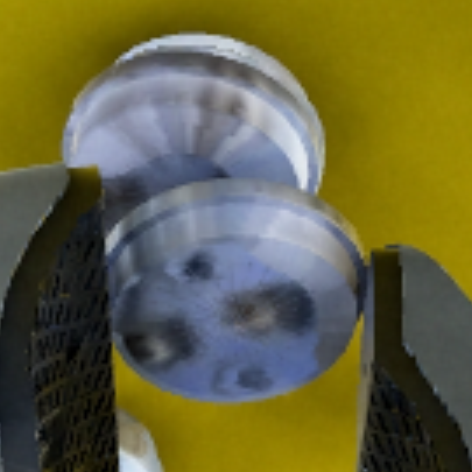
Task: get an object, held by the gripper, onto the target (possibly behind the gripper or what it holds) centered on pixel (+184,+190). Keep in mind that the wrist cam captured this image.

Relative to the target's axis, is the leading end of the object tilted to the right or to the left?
Left
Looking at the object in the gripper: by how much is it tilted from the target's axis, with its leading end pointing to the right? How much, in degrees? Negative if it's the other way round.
-9
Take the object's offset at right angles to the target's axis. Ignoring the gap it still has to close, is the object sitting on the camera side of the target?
No
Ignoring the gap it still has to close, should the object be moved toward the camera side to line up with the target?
Yes
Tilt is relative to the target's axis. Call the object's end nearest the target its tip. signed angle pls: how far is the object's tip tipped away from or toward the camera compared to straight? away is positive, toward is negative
+3°
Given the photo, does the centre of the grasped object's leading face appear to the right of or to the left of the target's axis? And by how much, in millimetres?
5.7 mm right
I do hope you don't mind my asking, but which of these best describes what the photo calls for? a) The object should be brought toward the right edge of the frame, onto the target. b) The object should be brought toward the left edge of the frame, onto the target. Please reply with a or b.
b
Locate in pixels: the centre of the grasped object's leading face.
(230, 272)
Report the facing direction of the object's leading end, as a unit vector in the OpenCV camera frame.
[-0.03, -0.65, 0.76]
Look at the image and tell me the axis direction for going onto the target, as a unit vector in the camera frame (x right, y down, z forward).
[0.12, -0.67, 0.73]
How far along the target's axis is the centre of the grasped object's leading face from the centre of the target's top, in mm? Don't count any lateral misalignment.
7.9 mm
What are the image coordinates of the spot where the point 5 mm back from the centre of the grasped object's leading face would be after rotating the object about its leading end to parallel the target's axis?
(224, 312)
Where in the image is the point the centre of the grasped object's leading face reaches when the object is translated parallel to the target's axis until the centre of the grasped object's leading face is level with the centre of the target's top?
(239, 214)
